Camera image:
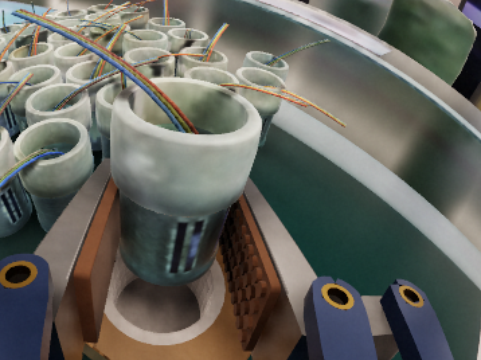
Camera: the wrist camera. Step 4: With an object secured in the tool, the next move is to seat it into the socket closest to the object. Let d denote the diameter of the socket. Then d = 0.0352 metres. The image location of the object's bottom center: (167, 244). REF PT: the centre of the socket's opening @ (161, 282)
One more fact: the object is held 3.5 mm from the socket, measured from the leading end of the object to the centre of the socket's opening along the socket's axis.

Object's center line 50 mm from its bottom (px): (188, 111)
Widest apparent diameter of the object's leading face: 98 px
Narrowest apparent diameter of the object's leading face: 77 px
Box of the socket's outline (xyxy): [109, 238, 213, 333]
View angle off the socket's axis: 26 deg
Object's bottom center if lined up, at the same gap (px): (162, 277)
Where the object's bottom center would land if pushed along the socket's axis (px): (166, 250)

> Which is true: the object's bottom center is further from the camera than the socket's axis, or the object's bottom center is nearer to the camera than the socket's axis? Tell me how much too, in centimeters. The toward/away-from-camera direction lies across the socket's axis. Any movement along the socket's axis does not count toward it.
Further, 1.3 cm

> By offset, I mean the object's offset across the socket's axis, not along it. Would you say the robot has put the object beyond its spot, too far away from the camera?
Yes

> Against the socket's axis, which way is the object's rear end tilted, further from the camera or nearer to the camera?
Further

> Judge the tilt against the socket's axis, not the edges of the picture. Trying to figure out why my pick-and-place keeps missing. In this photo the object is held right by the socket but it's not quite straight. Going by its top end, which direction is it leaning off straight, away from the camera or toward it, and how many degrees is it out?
Away from the camera, 5°
